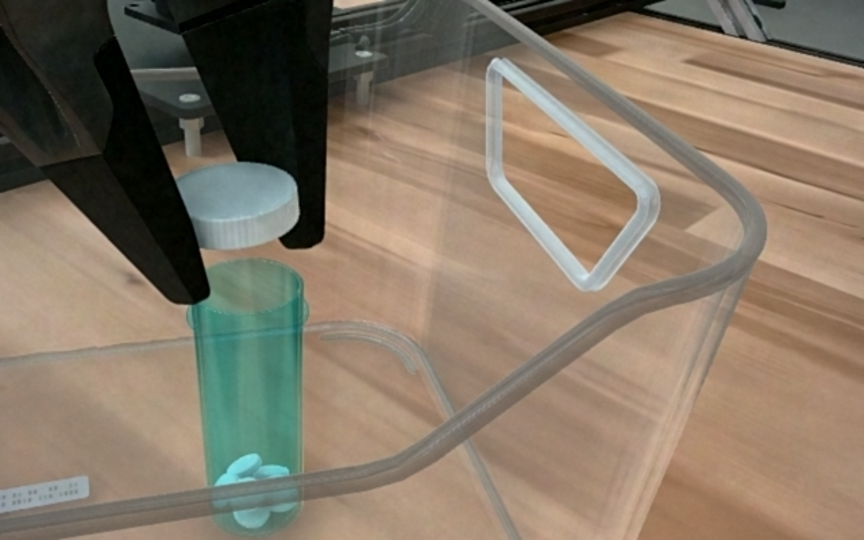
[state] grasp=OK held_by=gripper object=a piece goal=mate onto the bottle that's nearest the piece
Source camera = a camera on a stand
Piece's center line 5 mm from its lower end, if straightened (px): [231, 195]
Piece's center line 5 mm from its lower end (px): [230, 196]

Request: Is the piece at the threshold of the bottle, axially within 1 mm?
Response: No

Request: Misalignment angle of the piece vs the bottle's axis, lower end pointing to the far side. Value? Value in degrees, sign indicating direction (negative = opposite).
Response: 1

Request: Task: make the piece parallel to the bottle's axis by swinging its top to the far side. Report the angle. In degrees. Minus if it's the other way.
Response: 1
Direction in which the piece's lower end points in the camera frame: [-0.01, 0.86, 0.52]
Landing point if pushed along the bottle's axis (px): [235, 274]
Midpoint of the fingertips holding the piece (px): [246, 273]
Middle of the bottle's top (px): [247, 284]
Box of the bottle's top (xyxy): [189, 257, 303, 314]
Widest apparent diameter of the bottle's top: 114 px
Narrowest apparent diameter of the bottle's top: 57 px
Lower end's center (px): [233, 218]

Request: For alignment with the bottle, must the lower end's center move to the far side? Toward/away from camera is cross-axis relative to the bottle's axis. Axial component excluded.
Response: No

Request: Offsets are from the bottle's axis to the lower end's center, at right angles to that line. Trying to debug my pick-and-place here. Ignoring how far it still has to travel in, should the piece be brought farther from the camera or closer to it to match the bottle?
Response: Closer
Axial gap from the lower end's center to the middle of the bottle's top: 13 mm
